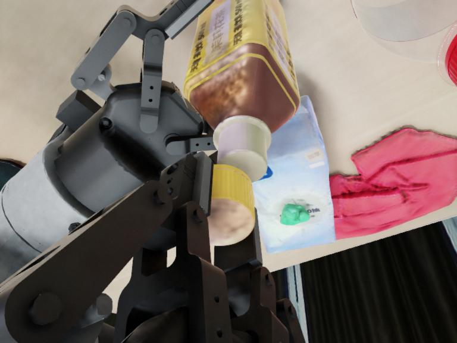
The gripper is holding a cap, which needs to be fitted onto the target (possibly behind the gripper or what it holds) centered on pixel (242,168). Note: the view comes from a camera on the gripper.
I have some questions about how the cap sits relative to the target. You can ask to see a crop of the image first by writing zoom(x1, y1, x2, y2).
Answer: zoom(150, 110, 320, 280)
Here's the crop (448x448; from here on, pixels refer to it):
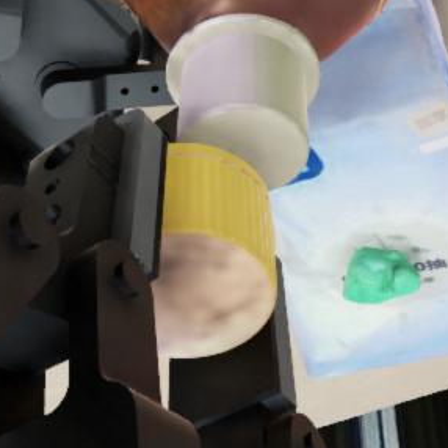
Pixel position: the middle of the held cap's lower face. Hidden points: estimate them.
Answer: [184, 210]
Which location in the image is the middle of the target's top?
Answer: [242, 155]
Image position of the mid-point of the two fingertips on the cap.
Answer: [169, 229]
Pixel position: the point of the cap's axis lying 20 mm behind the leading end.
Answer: [182, 290]
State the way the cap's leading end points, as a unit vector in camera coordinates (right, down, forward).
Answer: [0.00, -0.62, 0.78]
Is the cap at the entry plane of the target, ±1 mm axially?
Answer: no
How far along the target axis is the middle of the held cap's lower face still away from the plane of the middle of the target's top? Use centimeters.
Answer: 1.09 cm
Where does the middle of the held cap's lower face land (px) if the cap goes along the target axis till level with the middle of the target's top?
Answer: [187, 166]
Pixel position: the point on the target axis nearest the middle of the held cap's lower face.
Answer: [242, 199]
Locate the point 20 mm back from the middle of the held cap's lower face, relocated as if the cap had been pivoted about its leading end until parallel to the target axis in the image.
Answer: [179, 303]
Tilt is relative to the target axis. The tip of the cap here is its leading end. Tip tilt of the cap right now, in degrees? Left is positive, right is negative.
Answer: +2°
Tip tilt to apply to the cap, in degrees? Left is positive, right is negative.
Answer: -2°
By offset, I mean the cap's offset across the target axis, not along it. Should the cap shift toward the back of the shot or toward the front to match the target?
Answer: Toward the front
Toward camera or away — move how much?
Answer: 3.9 mm toward the camera.
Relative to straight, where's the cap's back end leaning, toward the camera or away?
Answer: It's leaning toward the camera.
